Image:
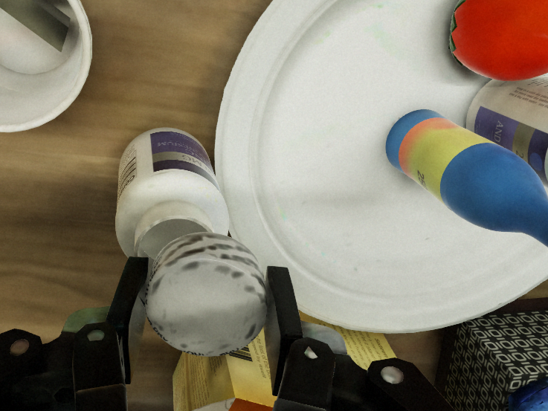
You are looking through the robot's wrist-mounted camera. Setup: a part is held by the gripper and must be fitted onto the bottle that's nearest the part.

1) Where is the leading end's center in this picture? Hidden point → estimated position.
(207, 278)
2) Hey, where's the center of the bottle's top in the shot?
(176, 253)
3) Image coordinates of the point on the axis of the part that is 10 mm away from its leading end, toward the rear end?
(205, 296)
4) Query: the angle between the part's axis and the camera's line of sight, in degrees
34°
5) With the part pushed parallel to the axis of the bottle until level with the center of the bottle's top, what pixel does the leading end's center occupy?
(202, 259)
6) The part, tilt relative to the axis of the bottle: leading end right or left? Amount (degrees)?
Right, 10°
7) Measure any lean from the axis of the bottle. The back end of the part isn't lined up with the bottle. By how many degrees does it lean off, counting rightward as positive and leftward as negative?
-10°
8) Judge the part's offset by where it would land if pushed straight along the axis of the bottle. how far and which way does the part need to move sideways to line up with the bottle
9.0 mm left
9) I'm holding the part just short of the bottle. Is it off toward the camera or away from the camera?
It's off away from the camera.
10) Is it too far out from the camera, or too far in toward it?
Too far out from the camera, 4.3 mm.
